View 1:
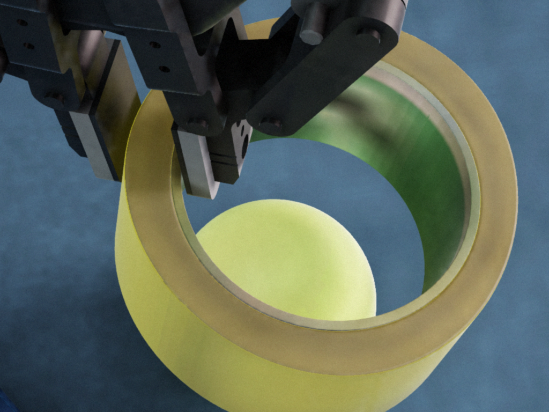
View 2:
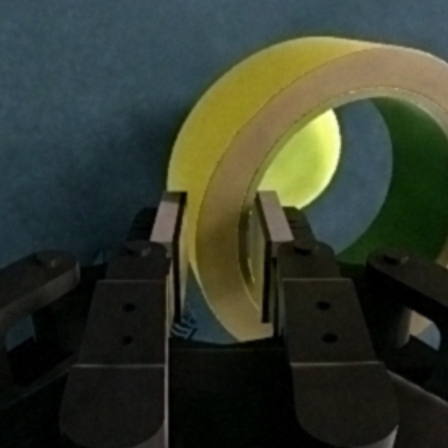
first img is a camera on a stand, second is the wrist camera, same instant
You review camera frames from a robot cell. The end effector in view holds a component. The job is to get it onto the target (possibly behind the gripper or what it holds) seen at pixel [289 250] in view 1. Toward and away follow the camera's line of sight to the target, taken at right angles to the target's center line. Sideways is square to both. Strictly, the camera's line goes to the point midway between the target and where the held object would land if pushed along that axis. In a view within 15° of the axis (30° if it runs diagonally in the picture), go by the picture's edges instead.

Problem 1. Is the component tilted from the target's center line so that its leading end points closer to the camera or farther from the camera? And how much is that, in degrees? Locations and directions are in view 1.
Farther, 8 deg

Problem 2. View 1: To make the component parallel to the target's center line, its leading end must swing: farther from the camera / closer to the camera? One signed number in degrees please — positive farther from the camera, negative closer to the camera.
-8

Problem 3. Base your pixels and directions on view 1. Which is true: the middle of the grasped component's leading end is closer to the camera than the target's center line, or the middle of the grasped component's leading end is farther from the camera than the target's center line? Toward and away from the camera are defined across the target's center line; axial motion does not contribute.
Closer

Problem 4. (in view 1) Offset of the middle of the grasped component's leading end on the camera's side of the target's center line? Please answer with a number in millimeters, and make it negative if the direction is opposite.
7.5

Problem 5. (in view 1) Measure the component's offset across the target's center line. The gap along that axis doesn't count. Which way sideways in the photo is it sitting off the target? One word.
right

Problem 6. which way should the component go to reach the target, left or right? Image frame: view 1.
left
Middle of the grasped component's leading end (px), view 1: (297, 254)
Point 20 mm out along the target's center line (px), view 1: (301, 214)
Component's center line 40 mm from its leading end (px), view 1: (322, 195)
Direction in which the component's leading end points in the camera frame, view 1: [-0.15, 0.41, 0.90]
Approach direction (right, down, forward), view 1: [-0.15, 0.54, 0.83]
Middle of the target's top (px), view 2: (291, 151)
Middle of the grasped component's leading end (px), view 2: (306, 175)
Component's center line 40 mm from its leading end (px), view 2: (355, 212)
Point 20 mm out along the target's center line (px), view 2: (309, 158)
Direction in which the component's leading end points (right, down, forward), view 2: [-0.20, -0.19, 0.96]
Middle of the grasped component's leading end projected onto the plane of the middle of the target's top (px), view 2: (296, 170)
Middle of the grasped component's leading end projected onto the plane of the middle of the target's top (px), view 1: (290, 273)

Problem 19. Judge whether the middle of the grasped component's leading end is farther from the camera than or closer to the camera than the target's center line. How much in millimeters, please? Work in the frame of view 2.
Farther, 4.9 mm

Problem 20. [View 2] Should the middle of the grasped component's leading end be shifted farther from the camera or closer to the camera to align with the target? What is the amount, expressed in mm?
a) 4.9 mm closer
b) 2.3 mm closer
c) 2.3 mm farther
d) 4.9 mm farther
a

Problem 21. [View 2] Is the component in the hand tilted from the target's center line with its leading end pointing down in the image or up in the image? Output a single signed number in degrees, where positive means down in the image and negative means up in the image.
-6

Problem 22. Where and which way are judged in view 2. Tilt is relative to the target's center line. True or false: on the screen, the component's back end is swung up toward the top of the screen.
False
